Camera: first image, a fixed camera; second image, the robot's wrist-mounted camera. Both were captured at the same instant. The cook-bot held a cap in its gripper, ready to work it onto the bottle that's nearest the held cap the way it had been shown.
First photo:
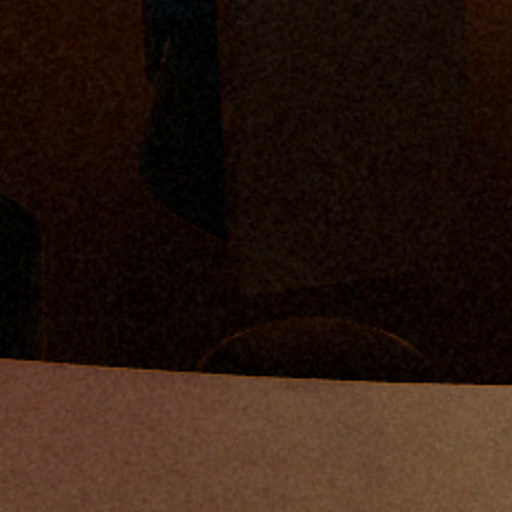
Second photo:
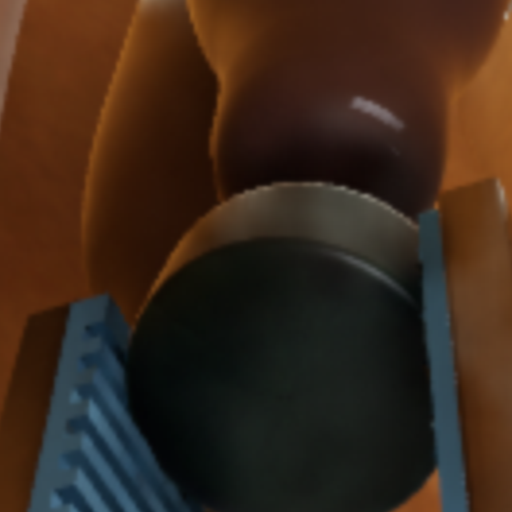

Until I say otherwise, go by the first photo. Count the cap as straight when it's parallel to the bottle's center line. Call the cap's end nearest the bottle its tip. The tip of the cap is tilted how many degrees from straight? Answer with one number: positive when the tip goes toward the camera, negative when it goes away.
+3°

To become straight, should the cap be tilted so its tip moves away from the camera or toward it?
It should be tilted so its tip moves away from the camera.

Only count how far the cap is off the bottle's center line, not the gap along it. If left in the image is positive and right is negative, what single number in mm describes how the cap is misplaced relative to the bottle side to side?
+3 mm

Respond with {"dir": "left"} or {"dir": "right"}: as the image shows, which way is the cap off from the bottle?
{"dir": "left"}

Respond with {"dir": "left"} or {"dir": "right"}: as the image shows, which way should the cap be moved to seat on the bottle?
{"dir": "right"}

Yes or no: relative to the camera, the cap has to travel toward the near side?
Yes

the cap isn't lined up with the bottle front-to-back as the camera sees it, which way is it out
back, away from the camera

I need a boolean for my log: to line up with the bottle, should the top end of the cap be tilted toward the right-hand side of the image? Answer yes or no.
no
